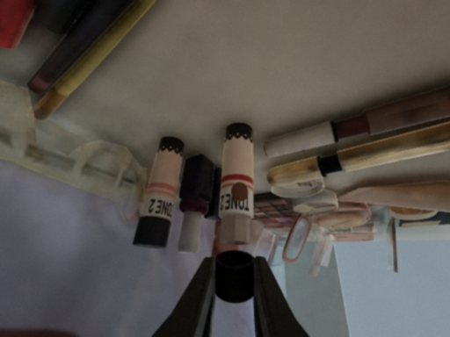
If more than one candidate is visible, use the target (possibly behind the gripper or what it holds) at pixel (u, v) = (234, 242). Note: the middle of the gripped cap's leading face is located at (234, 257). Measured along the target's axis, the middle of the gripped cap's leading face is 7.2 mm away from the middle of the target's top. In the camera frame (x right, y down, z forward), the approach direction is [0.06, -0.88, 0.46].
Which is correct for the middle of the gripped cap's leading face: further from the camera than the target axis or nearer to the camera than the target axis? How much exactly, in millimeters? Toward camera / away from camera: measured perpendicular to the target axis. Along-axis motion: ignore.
Hard to tell from this view: somewhere between 12.0 mm nearer and 3.0 mm further. A closer look or another angle would help.
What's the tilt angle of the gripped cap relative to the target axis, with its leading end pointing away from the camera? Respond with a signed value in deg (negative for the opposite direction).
-27.8
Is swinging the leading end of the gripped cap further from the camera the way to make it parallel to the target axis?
yes
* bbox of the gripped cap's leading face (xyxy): [214, 249, 255, 267]
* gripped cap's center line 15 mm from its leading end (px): (234, 288)
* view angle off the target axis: 82.3°
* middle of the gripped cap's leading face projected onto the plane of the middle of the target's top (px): (235, 242)
